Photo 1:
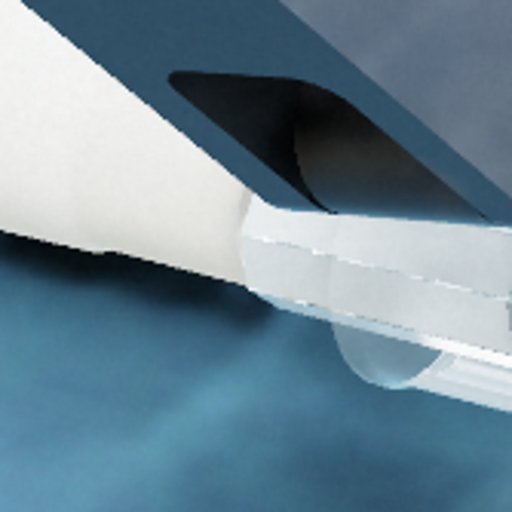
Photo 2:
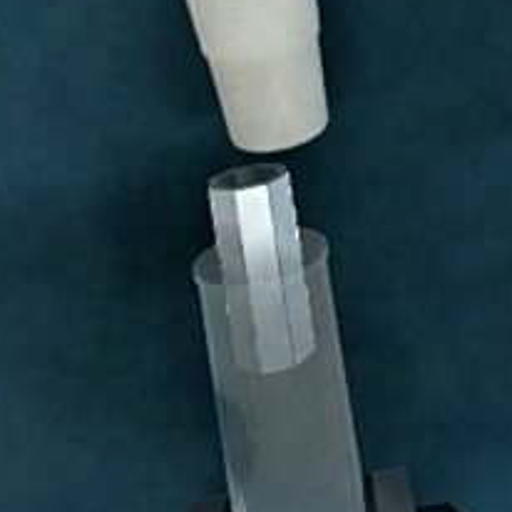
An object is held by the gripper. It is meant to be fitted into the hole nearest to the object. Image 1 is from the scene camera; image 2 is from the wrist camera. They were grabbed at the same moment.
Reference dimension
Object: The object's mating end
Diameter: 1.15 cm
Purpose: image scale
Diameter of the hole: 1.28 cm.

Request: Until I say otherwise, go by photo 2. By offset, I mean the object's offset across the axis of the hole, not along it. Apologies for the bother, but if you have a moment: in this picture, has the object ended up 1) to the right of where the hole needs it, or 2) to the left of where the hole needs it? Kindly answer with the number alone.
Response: 2
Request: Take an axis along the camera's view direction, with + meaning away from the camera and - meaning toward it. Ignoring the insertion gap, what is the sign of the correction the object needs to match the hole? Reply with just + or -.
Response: +
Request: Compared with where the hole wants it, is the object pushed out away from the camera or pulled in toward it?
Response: Pulled in
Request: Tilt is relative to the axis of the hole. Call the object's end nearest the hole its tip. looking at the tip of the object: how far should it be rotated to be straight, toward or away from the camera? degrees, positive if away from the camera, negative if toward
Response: -7.7°
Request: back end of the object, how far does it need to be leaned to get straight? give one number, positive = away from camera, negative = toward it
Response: +7.7°
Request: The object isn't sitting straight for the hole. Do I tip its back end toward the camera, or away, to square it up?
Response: Away
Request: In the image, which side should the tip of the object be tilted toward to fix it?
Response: Left
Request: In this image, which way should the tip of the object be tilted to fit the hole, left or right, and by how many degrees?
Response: Left, 2.9 degrees
